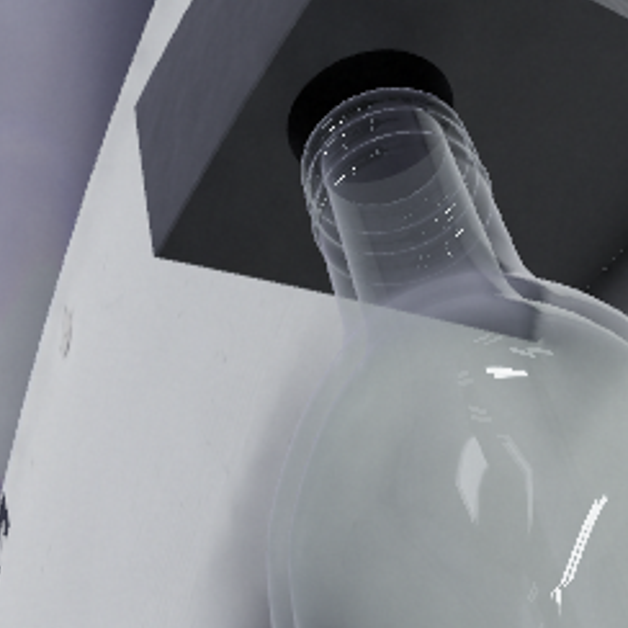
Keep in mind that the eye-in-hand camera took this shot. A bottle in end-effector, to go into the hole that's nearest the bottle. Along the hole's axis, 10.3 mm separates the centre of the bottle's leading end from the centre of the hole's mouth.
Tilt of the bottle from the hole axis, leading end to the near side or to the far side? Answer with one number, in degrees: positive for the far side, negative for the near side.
5
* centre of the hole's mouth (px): (371, 119)
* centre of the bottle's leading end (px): (382, 153)
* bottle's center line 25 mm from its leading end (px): (414, 242)
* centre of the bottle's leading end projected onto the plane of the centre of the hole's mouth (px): (370, 118)
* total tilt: 5 degrees
